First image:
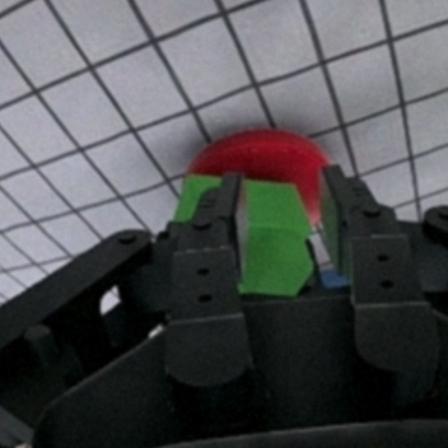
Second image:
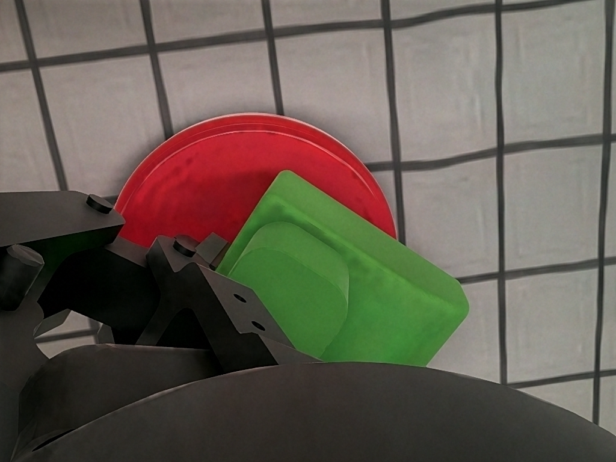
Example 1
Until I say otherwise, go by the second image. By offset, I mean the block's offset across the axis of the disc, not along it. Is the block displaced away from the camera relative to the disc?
Yes
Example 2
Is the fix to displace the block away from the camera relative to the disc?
No
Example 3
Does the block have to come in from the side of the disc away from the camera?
Yes
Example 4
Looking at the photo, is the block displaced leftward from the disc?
No
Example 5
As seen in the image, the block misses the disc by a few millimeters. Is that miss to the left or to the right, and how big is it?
To the right, 19 mm
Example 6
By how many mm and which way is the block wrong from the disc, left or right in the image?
19 mm right
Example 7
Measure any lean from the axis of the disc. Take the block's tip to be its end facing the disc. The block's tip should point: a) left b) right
a
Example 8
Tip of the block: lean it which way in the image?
Left
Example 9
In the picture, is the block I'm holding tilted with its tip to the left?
No
